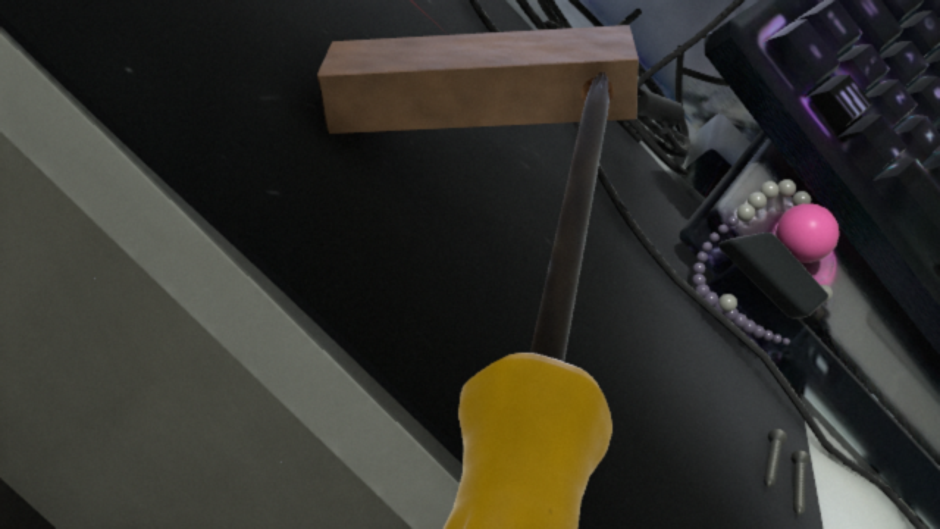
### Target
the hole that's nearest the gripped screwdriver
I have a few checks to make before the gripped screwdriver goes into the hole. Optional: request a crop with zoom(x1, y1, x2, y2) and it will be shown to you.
zoom(540, 10, 690, 160)
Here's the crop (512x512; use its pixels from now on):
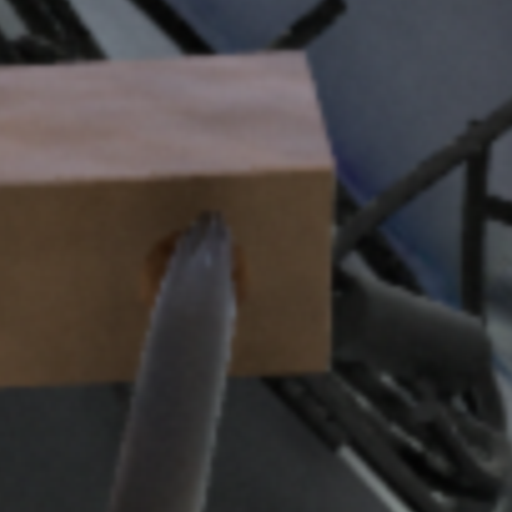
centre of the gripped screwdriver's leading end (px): (213, 217)
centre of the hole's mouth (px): (194, 279)
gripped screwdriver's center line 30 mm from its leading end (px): (170, 430)
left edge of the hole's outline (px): (140, 290)
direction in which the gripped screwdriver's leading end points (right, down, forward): [0.20, -0.64, 0.74]
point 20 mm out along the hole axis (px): (213, 395)
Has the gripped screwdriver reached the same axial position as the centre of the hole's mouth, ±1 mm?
yes
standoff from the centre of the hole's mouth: 0.6 mm
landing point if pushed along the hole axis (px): (212, 214)
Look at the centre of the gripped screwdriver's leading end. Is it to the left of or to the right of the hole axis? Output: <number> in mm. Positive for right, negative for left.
2.1
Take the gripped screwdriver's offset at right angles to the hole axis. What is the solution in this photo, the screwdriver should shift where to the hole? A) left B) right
A
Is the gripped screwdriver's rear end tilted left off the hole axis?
yes
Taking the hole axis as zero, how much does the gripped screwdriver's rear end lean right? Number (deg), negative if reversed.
-10
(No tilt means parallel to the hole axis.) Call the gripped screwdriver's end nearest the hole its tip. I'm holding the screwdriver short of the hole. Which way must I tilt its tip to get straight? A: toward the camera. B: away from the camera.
B
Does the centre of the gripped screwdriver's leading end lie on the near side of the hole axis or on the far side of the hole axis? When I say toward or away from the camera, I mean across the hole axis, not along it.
near side
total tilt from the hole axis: 11°
